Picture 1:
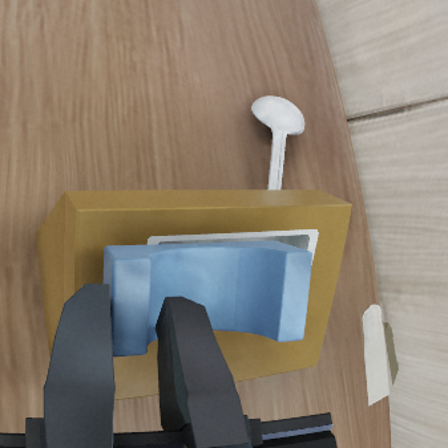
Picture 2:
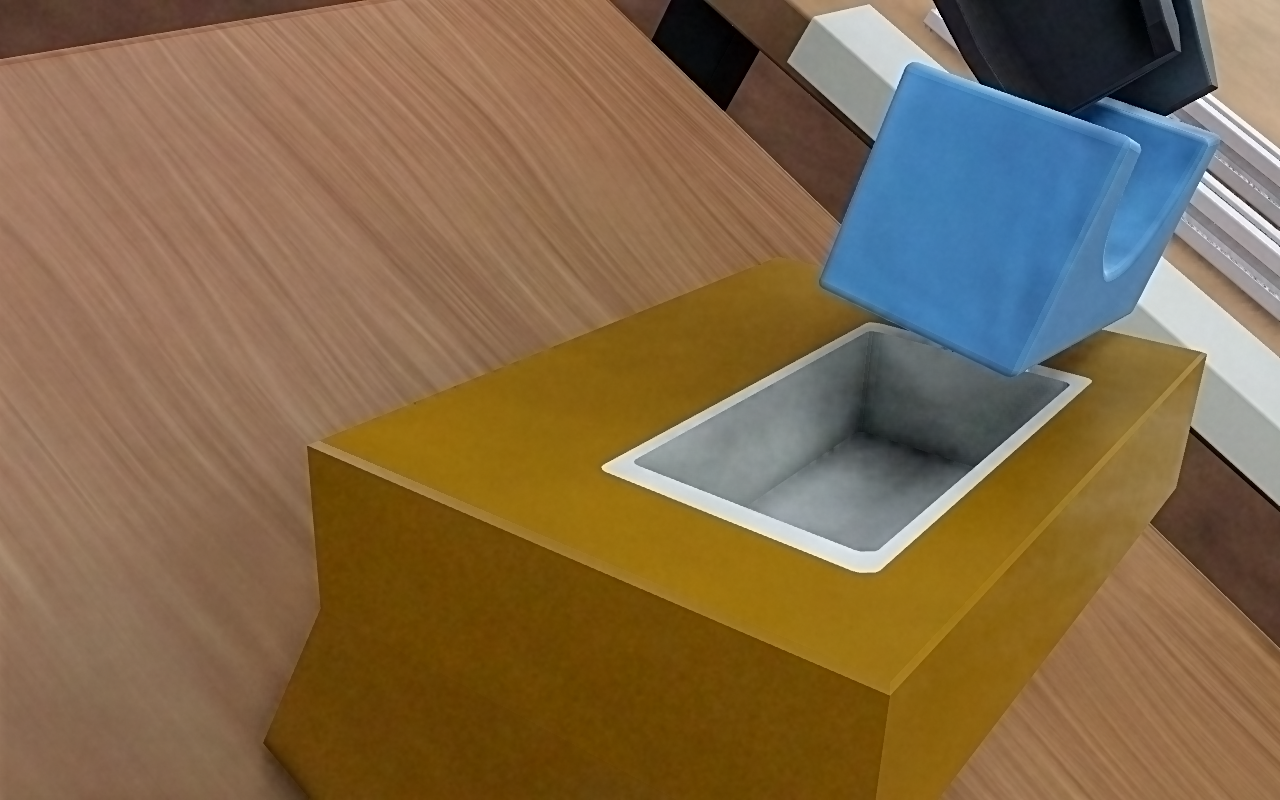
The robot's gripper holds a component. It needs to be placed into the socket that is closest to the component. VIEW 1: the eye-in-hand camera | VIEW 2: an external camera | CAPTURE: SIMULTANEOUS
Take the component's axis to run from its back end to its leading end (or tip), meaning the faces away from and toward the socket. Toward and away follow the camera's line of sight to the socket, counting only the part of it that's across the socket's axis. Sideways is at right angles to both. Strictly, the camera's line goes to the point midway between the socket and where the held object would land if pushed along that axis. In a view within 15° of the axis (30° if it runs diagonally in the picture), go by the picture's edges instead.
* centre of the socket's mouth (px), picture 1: x=233, y=278
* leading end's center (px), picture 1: x=191, y=283
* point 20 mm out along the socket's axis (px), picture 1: x=258, y=301
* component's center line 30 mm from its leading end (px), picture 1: x=218, y=307
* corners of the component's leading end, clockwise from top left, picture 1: x=100, y=245, x=274, y=239, x=270, y=315, x=102, y=327
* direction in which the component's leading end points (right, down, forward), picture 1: [-0.21, -0.09, 0.97]
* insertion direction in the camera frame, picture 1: [-0.32, -0.28, 0.90]
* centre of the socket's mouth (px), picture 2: x=870, y=419
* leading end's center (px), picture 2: x=988, y=303
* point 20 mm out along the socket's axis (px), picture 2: x=887, y=282
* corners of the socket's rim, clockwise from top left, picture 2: x=624, y=465, x=869, y=330, x=1074, y=381, x=871, y=555
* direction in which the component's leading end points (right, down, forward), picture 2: [-0.26, 0.88, 0.39]
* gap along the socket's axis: 12.5 mm
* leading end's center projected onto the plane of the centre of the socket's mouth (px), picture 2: x=976, y=381
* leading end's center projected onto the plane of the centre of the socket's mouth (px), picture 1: x=178, y=269
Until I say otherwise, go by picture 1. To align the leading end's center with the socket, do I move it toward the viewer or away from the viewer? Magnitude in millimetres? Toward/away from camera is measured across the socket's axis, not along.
away, 21.3 mm
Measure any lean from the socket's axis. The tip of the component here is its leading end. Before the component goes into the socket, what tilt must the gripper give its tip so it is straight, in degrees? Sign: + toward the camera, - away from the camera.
+13°
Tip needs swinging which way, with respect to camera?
Toward the camera.
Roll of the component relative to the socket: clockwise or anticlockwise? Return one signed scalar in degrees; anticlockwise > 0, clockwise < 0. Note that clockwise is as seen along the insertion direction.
1
